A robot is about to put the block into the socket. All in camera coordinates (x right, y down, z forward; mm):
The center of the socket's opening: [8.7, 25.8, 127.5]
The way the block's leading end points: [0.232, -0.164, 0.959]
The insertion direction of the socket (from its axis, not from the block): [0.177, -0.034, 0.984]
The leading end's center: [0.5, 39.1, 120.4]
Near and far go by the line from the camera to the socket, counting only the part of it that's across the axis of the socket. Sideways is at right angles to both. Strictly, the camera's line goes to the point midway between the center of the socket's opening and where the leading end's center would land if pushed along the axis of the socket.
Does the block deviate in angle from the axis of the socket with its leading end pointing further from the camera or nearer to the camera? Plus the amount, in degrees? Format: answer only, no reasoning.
Nearer, 8 degrees
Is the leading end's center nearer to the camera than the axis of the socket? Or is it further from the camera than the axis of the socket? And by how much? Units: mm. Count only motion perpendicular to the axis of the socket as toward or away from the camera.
Further, 14.7 mm
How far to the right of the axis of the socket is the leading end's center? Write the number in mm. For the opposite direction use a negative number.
-0.5
